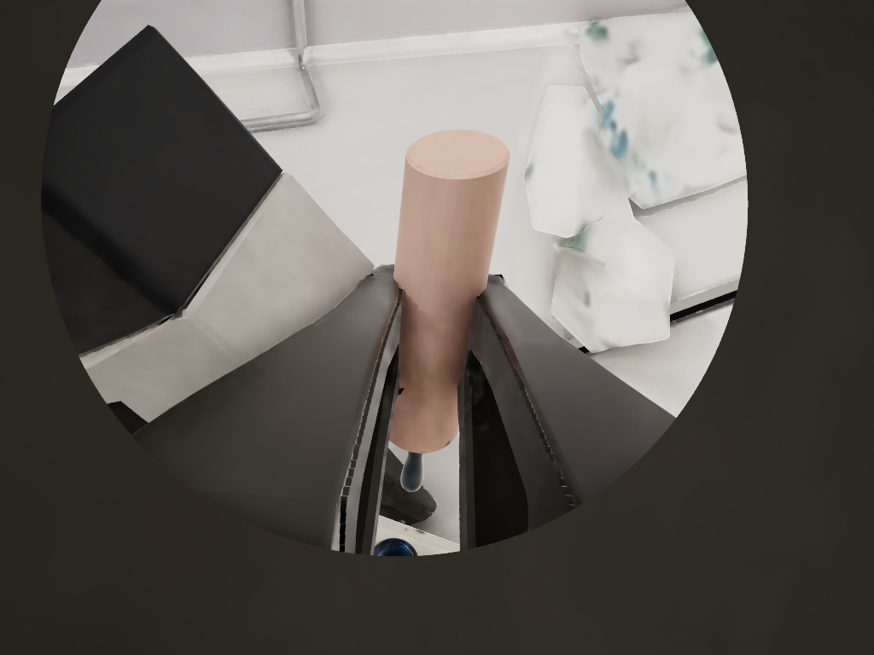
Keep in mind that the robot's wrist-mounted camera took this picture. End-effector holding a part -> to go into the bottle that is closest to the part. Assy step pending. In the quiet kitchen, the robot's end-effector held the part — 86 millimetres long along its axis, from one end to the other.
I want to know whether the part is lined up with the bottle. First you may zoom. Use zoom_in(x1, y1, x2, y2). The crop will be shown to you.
zoom_in(330, 420, 550, 640)
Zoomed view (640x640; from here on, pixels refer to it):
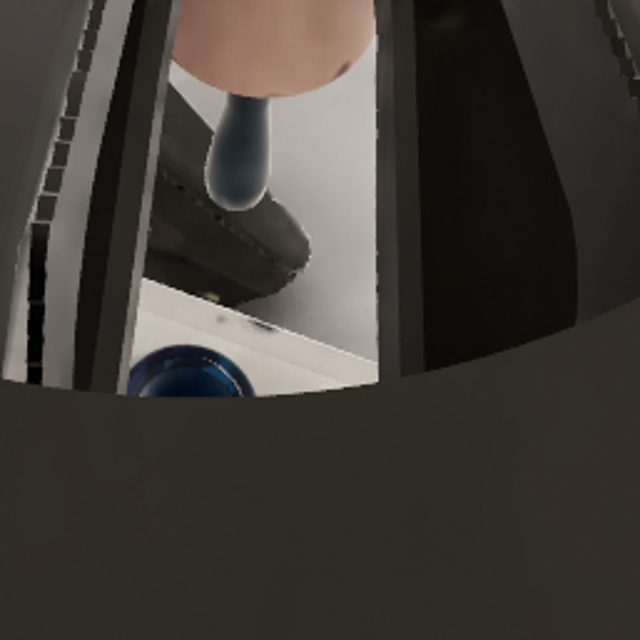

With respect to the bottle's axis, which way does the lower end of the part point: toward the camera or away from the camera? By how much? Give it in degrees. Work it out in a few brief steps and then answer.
If it were straight, the part would be seen about 26° from end-on
It's seen about 30° from end-on
Its tail end leans 30 - 26 = 4° away from the camera, so its lower end points toward the camera
=> 4 deg toward

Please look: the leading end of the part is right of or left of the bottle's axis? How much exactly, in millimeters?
1.4 mm right

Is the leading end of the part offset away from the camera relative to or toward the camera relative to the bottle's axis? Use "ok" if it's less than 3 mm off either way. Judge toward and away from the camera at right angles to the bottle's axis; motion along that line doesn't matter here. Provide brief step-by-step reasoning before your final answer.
Lower end at (234,192), bottle at (185,412)
Gap along the axis ≈ 12.3 mm
Pushed straight in, it lands at (224,260)
Its miss has a component of 156.3 px away from the camera
Scale that way ≈ 12.53 px/mm
Offset = 156.3 / 12.53 = 12.5 mm
=> Away

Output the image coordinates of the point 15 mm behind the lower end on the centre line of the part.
(250,82)

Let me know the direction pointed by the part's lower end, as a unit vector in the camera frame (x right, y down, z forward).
[-0.10, 0.67, 0.74]

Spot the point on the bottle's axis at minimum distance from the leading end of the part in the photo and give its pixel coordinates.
(193,351)

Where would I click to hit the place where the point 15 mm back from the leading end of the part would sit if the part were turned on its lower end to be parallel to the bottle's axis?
(248,96)
